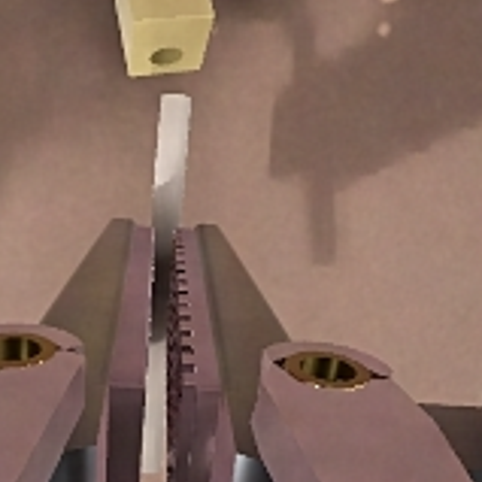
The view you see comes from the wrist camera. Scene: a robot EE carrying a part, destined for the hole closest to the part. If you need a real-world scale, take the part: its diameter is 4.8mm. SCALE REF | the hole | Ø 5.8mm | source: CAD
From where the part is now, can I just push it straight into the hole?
Not yet. Tilt the part's tail end 15° to the right and 11° nearer to the camera, pivoting on its leading end. Then guide it straight in.
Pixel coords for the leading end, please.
(176, 97)
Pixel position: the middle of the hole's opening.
(166, 56)
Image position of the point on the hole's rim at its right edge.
(183, 53)
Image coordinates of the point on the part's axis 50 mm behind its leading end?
(152, 399)
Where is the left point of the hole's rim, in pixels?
(149, 60)
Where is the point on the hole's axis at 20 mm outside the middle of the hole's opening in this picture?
(187, 162)
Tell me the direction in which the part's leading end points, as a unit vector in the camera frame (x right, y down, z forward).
[0.08, -0.99, -0.14]
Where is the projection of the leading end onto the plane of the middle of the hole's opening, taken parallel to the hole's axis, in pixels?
(167, 56)
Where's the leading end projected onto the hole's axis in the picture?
(174, 97)
